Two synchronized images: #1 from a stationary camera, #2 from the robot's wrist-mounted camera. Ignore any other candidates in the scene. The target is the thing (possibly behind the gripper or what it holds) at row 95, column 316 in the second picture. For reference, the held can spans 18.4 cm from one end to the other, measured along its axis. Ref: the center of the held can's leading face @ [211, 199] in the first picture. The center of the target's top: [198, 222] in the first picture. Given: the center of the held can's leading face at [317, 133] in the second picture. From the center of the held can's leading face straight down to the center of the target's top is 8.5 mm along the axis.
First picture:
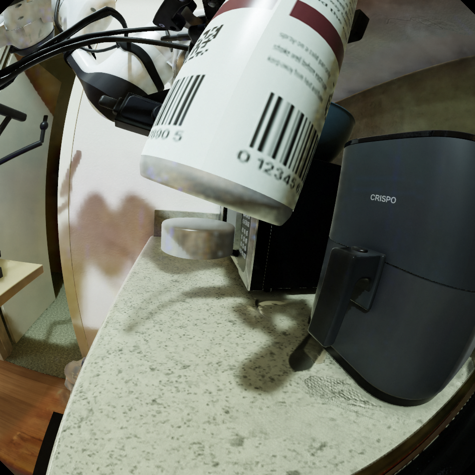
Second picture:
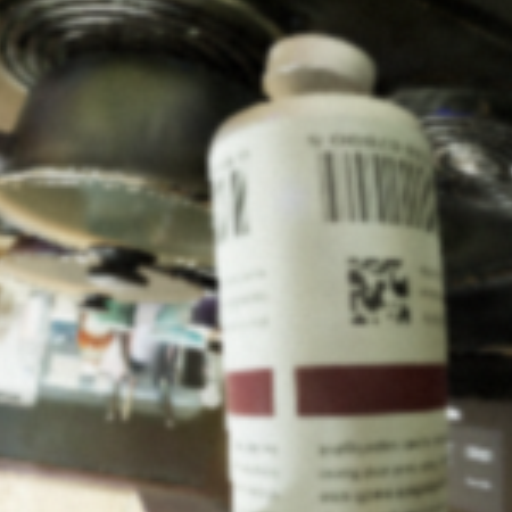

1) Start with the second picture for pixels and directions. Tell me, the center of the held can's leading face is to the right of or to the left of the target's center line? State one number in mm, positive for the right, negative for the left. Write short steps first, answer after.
Leading end at [317, 133], target at [316, 95]
Gap along the axis ≈ 8.5 mm
Pushed straight on, it lands at [323, 105]
Its miss has a component of 8.6 px to the right
Scale that way ≈ 4.14 px/mm
Offset = 8.6 / 4.14 = 2.1 mm
Answer: 2.1
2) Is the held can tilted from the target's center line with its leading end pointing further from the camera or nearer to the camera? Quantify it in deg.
Nearer, 4°
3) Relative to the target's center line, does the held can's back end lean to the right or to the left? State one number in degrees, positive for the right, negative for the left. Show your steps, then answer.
Leading end at [317, 133]
50 mm back along its center line: [333, 329]
If it were straight, that would be at [282, 323]
The difference has a component of 52.6 px to the right
At about 4.28 px/mm, that's 52.6 / 4.28 = 12.3 mm
Its back end leans asin(12.3 / 50) = 14° that way, so its leading end points to the left
Answer: 14
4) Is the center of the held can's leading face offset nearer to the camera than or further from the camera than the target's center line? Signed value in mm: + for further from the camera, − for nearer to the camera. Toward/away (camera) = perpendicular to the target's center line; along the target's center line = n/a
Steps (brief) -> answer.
The second picture: leading end at [317, 133], target at [316, 95]
The first picture: leading end at [211, 199], target at [198, 222]
Let g be the gap along the axis, d the offset away from the second picture's camera, and s the offset to the right in the second picture
s ≈ 2.1 mm
In the second picture it looks 9.6 mm out along the axis: 0.87 g + 0.5 d = 9.6
In the first picture it looks 7.8 mm out along the axis: 0.99 g - 0.15 d + 0.05 s = 7.8
Solving: g = 8.5 mm, d = 4.5 mm
Answer: 4.5
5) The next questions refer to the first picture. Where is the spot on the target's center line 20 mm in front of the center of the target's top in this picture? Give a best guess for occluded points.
[203, 165]
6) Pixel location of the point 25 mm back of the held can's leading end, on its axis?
[237, 131]
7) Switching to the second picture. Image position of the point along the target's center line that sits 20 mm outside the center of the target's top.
[303, 164]
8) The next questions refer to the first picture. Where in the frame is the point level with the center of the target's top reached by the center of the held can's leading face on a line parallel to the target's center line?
[208, 224]
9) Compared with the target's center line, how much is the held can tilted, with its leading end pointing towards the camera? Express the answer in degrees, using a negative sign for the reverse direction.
1
